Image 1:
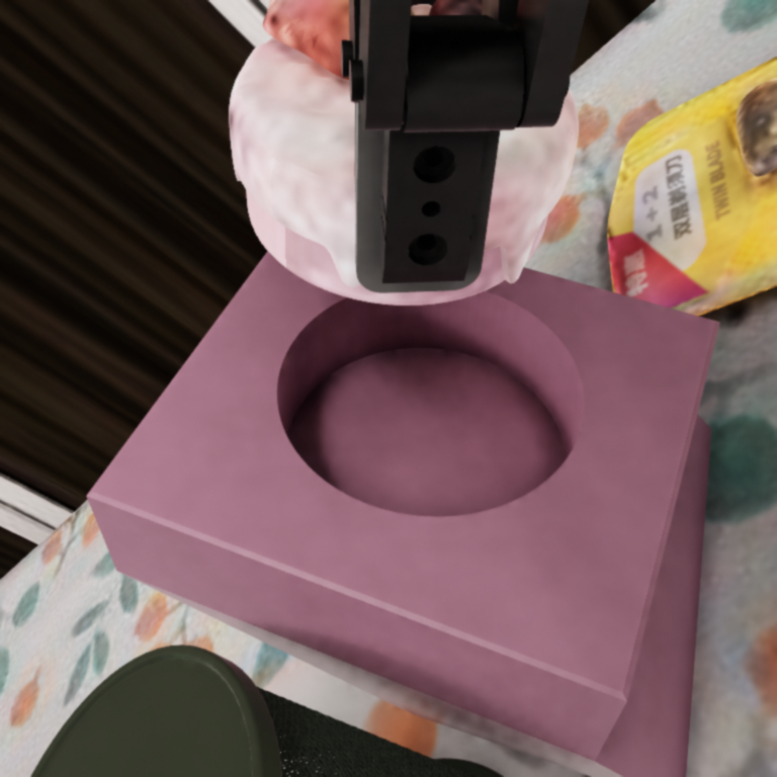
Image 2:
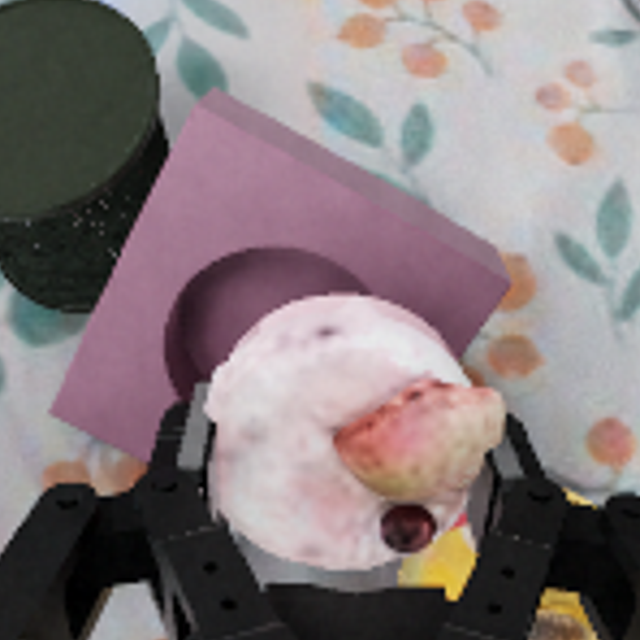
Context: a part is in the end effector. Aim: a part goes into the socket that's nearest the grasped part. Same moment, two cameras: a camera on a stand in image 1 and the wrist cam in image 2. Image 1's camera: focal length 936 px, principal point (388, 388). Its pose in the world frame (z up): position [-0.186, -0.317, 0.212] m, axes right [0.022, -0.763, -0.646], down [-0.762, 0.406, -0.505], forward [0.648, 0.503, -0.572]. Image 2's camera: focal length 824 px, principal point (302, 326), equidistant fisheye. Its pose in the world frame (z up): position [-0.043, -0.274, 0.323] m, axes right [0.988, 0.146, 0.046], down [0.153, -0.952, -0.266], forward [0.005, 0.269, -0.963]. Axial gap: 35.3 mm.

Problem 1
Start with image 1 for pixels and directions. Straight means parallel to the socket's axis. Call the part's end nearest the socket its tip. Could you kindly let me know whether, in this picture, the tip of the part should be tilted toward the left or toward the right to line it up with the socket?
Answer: The tip should be tilted toward the right.
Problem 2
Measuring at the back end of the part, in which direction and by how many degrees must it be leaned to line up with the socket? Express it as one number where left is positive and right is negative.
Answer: +2.2°
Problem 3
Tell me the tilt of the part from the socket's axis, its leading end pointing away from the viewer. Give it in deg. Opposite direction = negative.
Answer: -1.0
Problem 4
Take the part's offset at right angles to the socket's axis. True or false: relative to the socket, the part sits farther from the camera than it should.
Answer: True
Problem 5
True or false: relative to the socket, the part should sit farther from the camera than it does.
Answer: False
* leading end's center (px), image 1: (396, 207)
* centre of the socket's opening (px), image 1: (430, 386)
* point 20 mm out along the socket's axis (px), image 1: (435, 324)
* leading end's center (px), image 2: (342, 402)
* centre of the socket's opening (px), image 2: (277, 356)
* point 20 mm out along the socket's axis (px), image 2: (270, 390)
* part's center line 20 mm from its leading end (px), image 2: (341, 448)
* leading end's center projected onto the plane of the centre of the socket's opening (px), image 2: (344, 340)
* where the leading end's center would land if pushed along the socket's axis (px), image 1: (393, 325)
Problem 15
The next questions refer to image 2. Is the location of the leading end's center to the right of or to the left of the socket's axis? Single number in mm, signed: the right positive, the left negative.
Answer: 19.2
